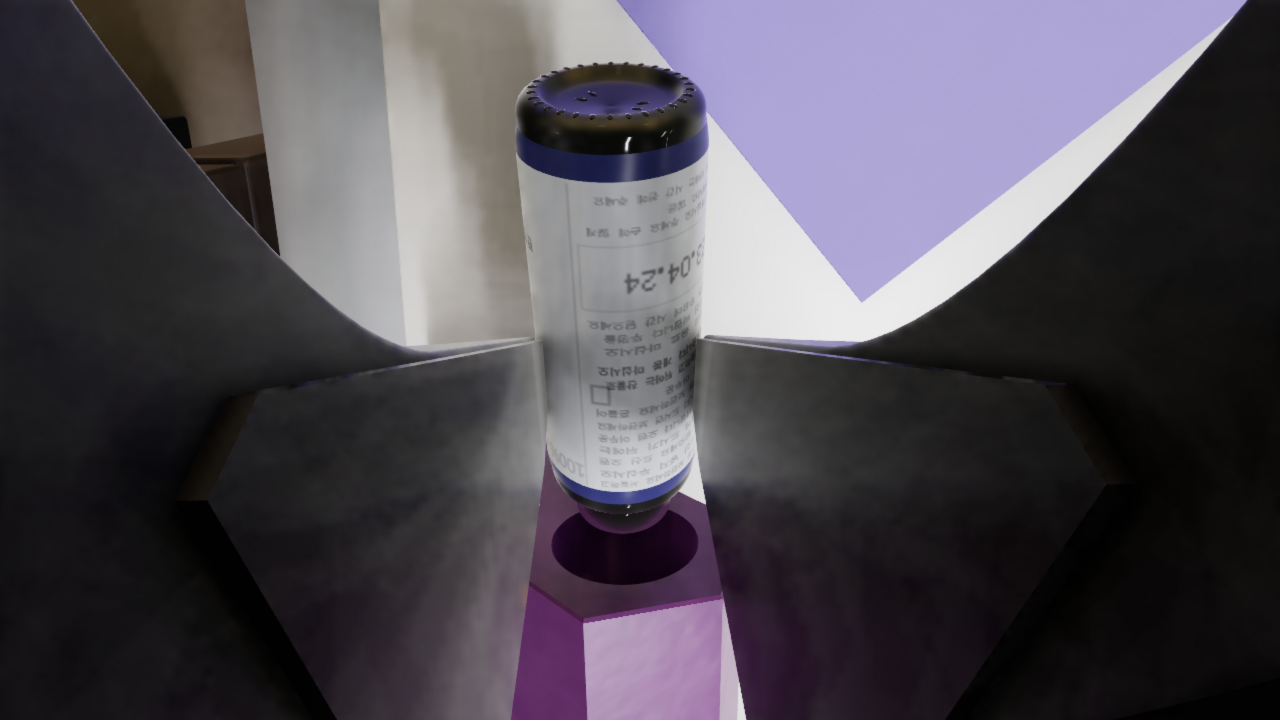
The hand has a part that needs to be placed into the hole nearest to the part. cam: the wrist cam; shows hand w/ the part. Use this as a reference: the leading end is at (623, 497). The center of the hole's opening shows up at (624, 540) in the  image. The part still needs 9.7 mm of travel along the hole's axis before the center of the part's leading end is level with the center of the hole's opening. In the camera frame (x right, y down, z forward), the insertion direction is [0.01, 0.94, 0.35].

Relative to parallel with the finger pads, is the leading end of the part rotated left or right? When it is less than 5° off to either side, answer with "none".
none
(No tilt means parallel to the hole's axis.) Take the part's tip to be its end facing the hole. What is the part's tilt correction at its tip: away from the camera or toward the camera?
The tip needs 16° toward the camera.
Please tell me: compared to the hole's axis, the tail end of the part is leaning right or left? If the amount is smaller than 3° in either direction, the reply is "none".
none
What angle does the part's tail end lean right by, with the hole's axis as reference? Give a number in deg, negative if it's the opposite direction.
0
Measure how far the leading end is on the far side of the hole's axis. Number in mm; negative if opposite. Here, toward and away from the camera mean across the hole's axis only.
-1.9
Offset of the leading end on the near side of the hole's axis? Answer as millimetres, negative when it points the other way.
1.9
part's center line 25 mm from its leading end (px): (619, 383)
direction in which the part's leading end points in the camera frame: [0.01, 0.80, 0.60]
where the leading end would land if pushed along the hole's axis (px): (624, 546)
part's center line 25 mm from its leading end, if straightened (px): (620, 361)
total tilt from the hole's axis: 16°
